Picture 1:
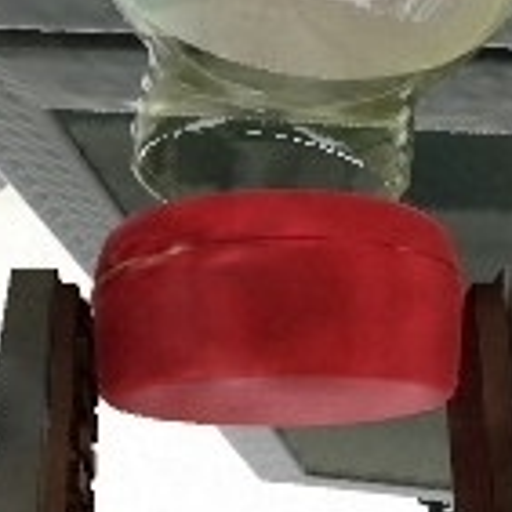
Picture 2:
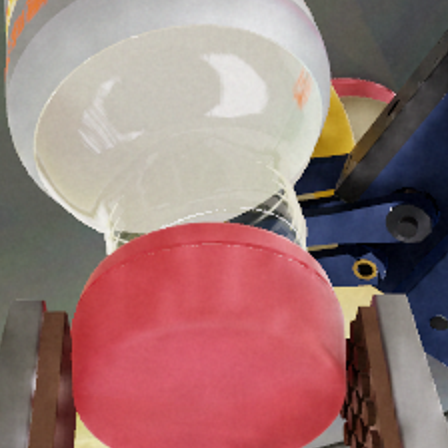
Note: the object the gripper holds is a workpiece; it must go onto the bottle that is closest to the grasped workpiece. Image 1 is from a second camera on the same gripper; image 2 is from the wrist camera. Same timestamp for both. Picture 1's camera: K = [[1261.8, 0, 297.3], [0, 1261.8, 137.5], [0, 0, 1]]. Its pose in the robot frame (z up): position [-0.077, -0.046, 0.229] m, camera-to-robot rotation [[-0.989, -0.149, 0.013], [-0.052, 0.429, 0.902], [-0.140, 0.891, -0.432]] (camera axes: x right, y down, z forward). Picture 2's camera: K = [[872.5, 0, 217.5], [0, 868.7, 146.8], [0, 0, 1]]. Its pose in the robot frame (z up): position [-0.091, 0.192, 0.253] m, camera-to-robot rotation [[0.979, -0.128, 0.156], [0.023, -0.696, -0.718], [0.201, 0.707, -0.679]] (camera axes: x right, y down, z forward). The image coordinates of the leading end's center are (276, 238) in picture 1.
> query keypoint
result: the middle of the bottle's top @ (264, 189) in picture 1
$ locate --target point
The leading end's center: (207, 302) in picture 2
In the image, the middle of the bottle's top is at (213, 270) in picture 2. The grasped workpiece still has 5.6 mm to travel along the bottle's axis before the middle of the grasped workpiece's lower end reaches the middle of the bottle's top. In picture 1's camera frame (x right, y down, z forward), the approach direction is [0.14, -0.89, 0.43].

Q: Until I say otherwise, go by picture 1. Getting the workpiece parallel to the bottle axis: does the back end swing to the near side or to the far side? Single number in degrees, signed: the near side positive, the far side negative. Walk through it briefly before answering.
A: Leading end at (276, 238)
10 mm back along its center line: (277, 329)
If it were straight, that would be at (262, 326)
The difference has a component of 2.3 px to the far side
At about 2.8 px/mm, that's 2.3 / 2.8 = 0.8 mm
Its back end leans asin(0.8 / 10) = 5° that way, so its leading end points to the near side
Answer: +5
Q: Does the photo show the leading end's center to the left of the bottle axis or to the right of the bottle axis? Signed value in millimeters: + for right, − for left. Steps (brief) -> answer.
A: Leading end at (276, 238), bottle at (264, 189)
Gap along the axis ≈ 5.6 mm
Pushed straight on, it lands at (284, 191)
Its miss has a component of 19.3 px right
Scale that way ≈ 9.05 px/mm
Offset = 19.3 / 9.05 = 2.1 mm
Answer: +2.1
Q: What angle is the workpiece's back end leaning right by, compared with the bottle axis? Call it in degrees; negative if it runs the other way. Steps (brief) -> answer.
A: Leading end at (276, 238)
10 mm back along its center line: (277, 329)
If it were straight, that would be at (262, 326)
The difference has a component of 15.8 px right
At about 9.49 px/mm, that's 15.8 / 9.49 = 1.7 mm
Its back end leans asin(1.7 / 10) = 10° that way, so its leading end points left
Answer: +10
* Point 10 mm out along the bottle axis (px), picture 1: (250, 274)
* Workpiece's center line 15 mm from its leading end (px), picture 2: (210, 388)
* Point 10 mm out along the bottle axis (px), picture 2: (227, 324)
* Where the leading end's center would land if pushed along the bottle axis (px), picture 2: (200, 272)
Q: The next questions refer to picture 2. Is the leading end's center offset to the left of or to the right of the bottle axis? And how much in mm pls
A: Left, 2.1 mm
